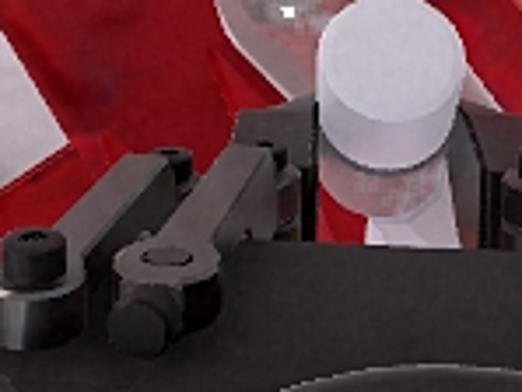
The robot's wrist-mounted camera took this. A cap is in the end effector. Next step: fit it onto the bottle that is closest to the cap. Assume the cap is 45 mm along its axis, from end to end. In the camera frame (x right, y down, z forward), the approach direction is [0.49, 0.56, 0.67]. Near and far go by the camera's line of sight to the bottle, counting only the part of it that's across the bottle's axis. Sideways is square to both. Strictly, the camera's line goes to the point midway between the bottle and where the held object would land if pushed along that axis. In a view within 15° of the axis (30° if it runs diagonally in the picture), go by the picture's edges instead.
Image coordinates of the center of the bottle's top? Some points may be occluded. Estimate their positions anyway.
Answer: (399, 179)

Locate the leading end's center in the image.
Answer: (378, 156)

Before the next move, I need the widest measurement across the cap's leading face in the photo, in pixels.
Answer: 131 px

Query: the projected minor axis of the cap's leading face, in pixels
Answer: 121 px

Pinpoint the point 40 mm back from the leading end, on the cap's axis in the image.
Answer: (390, 67)

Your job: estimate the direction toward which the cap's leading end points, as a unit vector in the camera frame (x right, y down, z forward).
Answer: [0.04, 0.51, 0.86]

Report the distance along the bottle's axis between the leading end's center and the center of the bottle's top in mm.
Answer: 9.3 mm

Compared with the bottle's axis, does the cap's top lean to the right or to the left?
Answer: right

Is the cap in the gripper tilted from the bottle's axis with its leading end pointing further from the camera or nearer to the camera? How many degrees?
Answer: further, 22.9°

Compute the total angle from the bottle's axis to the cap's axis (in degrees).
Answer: 27.9°

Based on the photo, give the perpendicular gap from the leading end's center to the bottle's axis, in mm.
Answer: 0.6 mm
